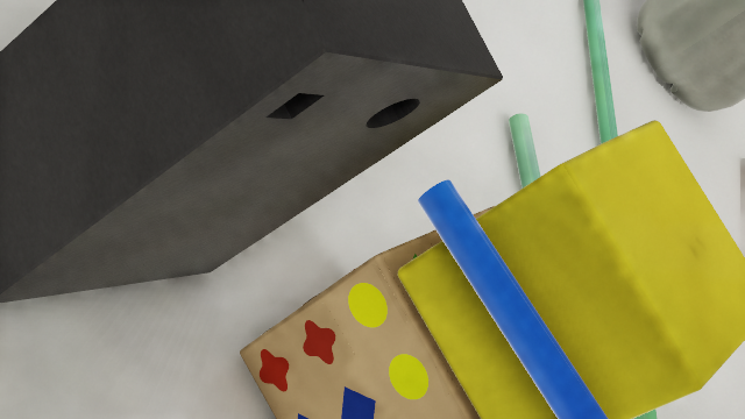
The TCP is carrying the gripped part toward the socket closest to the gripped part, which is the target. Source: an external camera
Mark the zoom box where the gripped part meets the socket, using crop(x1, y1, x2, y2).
crop(290, 40, 570, 320)
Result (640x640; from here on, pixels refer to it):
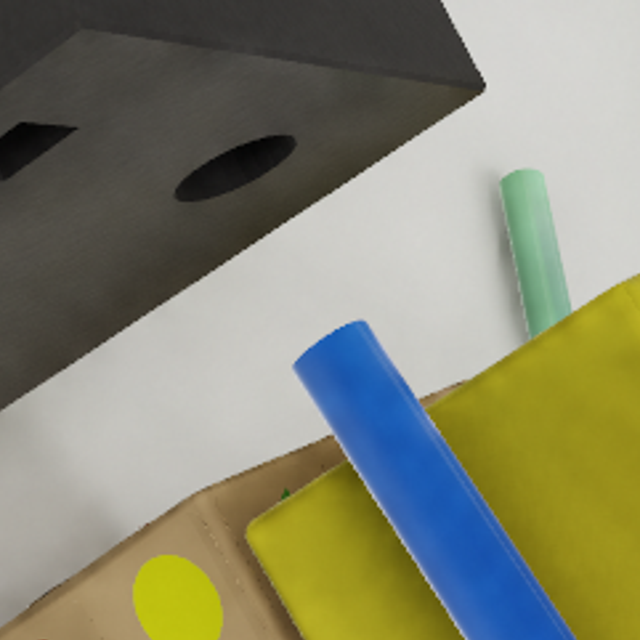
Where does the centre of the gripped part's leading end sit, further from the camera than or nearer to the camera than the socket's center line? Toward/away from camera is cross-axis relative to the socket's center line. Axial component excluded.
Nearer
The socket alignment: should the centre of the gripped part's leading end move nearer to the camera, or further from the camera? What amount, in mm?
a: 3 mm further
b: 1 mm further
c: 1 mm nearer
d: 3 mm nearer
a
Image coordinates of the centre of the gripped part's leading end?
(327, 344)
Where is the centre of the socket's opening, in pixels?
(235, 168)
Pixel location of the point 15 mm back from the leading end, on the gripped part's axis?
(422, 487)
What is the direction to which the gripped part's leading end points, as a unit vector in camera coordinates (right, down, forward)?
[-0.51, -0.81, 0.29]
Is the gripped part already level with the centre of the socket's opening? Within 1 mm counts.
No
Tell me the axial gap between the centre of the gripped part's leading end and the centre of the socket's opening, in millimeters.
18 mm
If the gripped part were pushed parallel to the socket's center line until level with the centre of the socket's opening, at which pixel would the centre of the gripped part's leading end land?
(233, 158)
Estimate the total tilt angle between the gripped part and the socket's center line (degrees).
8 degrees
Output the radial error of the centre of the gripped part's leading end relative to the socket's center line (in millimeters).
3 mm
